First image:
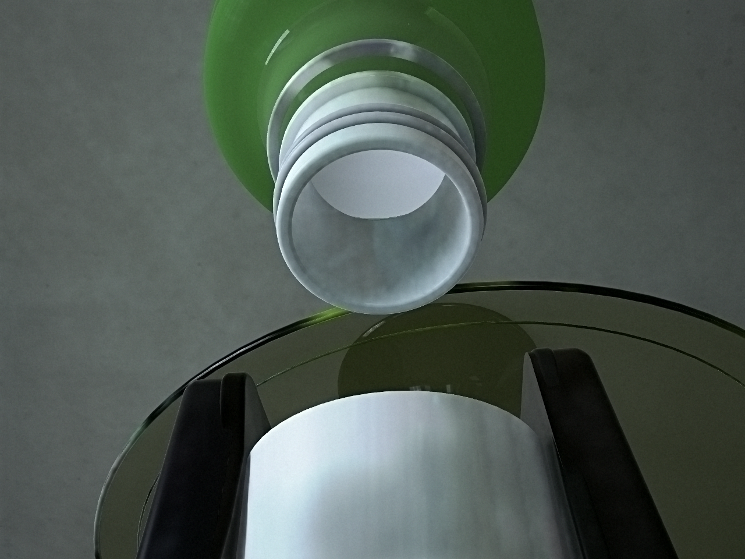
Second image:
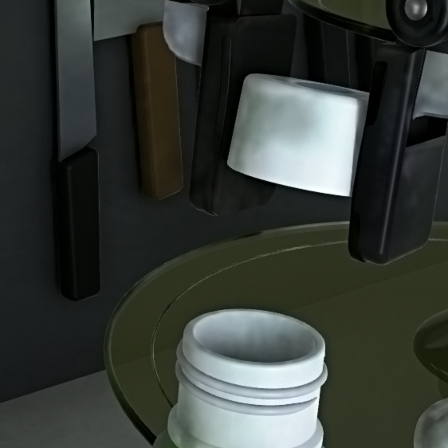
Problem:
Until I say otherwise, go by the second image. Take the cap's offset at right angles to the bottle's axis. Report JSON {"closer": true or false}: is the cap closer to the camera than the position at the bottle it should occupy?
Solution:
{"closer": false}
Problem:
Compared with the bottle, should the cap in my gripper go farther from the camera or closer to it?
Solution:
It should go closer to the camera.
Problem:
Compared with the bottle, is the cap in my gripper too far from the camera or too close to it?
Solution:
It's too far from the camera.
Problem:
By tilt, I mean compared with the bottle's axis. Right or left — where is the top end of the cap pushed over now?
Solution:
It is pushed over to the right.
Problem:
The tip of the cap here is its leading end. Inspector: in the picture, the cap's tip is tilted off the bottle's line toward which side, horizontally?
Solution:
Left
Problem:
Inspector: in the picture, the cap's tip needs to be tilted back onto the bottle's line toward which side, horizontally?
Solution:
Right
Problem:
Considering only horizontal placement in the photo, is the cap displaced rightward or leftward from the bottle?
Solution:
It's displaced rightward.
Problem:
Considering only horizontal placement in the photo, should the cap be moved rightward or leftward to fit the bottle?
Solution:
It should be moved leftward.
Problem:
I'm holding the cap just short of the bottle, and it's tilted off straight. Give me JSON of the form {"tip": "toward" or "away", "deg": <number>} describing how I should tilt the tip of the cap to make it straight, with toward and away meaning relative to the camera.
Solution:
{"tip": "away", "deg": 8.6}
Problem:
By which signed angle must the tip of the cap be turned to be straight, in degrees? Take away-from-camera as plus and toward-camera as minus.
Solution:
+8.6°
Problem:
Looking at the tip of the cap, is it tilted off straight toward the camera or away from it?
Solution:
Toward
